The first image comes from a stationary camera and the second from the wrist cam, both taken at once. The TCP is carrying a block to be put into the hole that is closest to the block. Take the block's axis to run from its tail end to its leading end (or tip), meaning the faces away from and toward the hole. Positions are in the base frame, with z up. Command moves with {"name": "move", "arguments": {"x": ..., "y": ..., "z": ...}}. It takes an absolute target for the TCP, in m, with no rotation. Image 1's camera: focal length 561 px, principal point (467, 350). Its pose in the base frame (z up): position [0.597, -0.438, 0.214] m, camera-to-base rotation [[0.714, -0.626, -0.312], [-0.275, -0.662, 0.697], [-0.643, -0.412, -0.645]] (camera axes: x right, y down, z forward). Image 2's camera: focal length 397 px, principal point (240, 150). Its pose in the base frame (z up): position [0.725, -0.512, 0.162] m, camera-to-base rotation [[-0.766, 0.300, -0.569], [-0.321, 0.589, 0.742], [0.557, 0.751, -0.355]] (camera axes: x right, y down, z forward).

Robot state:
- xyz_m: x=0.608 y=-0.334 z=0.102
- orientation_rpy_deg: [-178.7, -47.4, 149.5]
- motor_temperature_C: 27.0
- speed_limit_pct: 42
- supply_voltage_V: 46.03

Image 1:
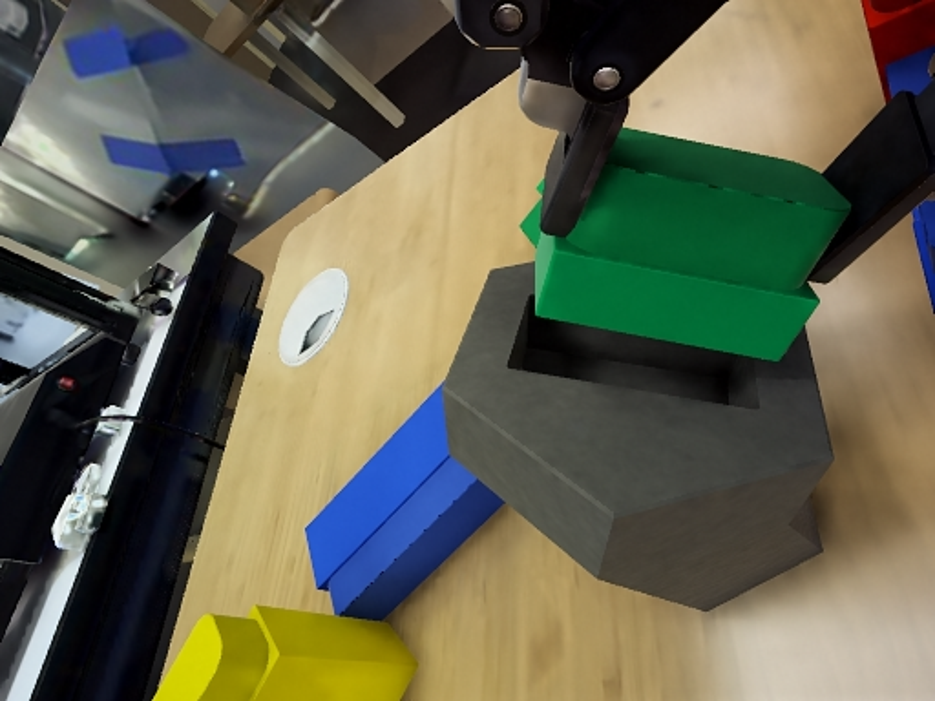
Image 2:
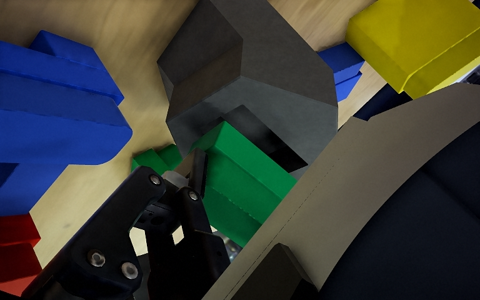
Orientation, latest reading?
[-178.7, -47.4, 149.5]
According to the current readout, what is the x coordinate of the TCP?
0.608
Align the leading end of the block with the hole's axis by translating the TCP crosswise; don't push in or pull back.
{"name": "move", "arguments": {"x": 0.605, "y": -0.335, "z": 0.104}}
